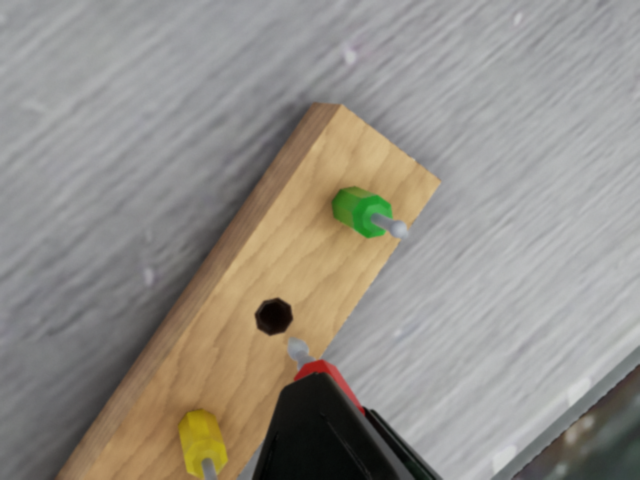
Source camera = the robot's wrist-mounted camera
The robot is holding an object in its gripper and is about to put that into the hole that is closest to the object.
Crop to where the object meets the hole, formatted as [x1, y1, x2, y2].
[220, 280, 330, 390]
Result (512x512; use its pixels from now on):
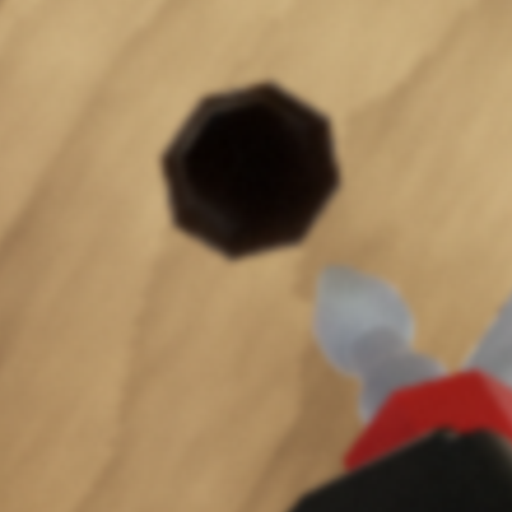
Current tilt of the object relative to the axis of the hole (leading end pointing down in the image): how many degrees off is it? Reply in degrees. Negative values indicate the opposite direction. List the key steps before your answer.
Leading end at (334, 277)
10 mm back along its center line: (396, 382)
If it were straight, that would be at (385, 347)
The difference has a component of 37.1 px down in the image
At about 21.02 px/mm, that's 37.1 / 21.02 = 1.8 mm
Its back end leans asin(1.8 / 10) = 10° that way, so its leading end points up in the image
=> -10
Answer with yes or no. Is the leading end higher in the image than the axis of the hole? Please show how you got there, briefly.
Leading end at (334, 277), hole at (251, 171)
Gap along the axis ≈ 13.0 mm
Pushed straight in, it lands at (275, 196)
Its miss has a component of 27.3 px down in the image
Scale that way ≈ 18.74 px/mm
Offset = 27.3 / 18.74 = 1.5 mm
=> No
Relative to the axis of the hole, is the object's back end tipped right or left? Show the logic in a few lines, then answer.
Leading end at (334, 277)
10 mm back along its center line: (396, 382)
If it were straight, that would be at (385, 347)
The difference has a component of 11.9 px right
At about 21.58 px/mm, that's 11.9 / 21.58 = 0.6 mm
Its back end leans asin(0.6 / 10) = 3° that way, so its leading end points left
=> Right
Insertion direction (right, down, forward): [-0.27, -0.19, 0.94]
